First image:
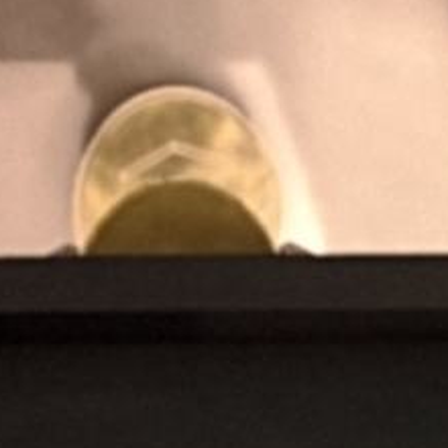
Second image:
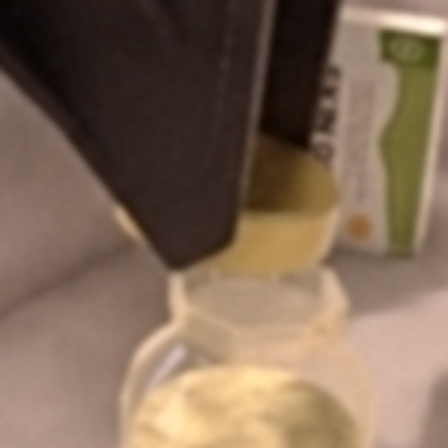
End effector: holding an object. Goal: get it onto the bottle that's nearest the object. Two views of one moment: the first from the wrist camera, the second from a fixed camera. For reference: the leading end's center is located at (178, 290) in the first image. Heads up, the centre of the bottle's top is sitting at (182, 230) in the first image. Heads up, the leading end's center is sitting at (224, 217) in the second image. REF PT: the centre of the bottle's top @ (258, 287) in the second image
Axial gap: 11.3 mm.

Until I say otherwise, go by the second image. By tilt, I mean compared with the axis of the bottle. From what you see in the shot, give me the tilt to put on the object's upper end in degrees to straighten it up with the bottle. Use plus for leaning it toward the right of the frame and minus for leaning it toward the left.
-8°
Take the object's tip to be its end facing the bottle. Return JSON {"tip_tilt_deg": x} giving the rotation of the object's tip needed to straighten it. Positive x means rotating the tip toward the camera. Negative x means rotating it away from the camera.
{"tip_tilt_deg": 2}
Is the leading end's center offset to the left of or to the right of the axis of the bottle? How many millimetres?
6.7 mm left
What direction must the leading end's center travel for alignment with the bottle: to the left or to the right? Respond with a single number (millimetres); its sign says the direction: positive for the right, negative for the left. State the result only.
6.7
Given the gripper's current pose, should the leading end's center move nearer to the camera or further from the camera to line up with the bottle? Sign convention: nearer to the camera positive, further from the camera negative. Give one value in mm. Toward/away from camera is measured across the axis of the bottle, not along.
3.3
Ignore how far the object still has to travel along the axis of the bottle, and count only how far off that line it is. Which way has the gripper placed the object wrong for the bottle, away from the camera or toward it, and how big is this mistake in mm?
Away from the camera, 3.3 mm.
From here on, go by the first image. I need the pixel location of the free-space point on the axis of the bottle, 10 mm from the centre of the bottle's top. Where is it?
(183, 242)
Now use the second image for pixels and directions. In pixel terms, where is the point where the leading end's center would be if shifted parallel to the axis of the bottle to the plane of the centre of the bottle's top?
(221, 276)
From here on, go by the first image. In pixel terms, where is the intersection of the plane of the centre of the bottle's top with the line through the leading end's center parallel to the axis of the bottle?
(177, 272)
